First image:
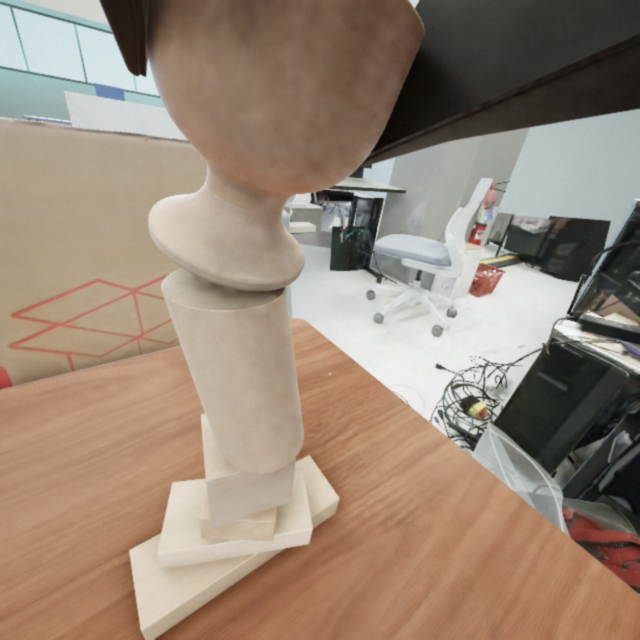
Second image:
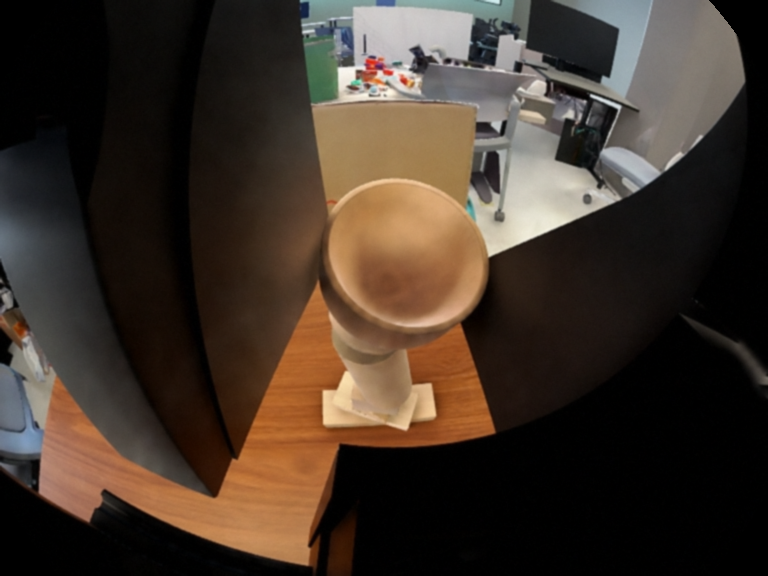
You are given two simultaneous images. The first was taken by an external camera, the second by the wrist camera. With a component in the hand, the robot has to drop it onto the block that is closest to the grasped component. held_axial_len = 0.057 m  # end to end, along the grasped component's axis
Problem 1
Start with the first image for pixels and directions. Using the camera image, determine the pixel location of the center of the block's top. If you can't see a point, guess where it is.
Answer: (227, 282)
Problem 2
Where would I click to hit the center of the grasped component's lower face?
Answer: (232, 245)
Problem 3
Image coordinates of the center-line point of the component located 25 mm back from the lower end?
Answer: (257, 154)
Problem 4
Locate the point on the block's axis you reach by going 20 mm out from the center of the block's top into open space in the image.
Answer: (224, 203)
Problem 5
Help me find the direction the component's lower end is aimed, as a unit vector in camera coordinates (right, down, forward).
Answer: [-0.41, 0.71, 0.58]
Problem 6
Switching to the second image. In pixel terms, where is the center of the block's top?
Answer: (367, 332)
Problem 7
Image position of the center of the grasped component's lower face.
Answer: (375, 307)
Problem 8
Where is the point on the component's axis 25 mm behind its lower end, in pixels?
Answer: (387, 288)
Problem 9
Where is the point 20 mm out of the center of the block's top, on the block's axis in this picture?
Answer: (365, 307)
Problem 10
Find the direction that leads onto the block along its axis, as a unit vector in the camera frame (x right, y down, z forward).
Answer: [-0.01, 0.59, 0.80]
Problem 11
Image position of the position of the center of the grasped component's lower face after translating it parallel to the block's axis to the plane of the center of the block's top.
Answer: (376, 316)
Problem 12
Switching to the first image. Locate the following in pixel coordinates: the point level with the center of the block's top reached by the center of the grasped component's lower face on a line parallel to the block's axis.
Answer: (232, 270)
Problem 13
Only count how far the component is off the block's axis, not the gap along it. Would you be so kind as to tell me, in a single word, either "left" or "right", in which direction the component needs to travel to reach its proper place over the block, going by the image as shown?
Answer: left
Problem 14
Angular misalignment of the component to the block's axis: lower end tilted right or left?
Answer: Left
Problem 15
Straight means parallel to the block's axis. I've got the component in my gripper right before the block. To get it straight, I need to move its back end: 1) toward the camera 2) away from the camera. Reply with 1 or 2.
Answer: 2
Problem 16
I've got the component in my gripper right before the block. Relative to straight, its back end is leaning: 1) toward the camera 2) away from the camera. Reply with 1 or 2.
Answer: 1
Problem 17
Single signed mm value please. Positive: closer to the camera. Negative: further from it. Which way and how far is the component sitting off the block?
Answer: -8.7
